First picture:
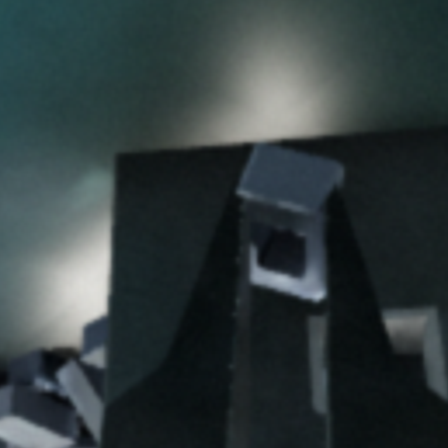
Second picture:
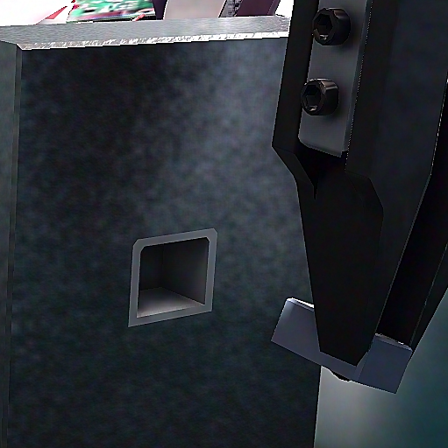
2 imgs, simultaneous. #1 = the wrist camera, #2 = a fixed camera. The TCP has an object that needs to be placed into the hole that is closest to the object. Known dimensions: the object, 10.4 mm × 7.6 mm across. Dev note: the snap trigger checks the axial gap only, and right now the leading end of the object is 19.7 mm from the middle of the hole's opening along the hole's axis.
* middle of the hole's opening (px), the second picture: (173, 276)
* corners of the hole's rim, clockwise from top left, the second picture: (141, 247), (209, 236), (204, 304), (136, 317)
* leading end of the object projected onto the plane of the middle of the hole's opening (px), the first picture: (301, 337)
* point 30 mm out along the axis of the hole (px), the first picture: (374, 248)

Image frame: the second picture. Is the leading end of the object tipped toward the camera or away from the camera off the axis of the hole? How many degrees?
away, 2 degrees

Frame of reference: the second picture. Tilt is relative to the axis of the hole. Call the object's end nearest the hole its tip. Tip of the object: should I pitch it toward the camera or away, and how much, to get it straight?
Toward, 2°

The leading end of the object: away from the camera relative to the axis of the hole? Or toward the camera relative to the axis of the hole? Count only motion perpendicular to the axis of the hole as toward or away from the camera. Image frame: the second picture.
away

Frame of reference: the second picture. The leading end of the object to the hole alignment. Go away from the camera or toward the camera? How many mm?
toward, 11.0 mm
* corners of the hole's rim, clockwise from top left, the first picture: (319, 324), (425, 316), (436, 396), (325, 404)
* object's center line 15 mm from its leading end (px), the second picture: (364, 355)

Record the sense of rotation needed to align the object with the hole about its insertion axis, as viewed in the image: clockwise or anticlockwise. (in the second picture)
anticlockwise

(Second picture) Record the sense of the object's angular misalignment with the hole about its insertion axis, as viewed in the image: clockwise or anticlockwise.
clockwise
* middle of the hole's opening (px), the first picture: (376, 359)
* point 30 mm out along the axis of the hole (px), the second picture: (301, 327)
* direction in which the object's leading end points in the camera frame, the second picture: [-0.52, -0.24, 0.82]

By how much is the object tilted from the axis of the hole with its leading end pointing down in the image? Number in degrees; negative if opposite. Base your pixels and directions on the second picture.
-3
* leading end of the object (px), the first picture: (291, 268)
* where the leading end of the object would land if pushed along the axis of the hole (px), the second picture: (217, 292)
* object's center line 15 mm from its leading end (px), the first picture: (289, 200)

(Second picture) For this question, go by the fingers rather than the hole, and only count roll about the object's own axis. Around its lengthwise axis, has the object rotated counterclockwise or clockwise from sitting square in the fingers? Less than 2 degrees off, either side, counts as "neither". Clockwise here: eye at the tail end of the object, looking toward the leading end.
clockwise
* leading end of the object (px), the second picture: (298, 324)
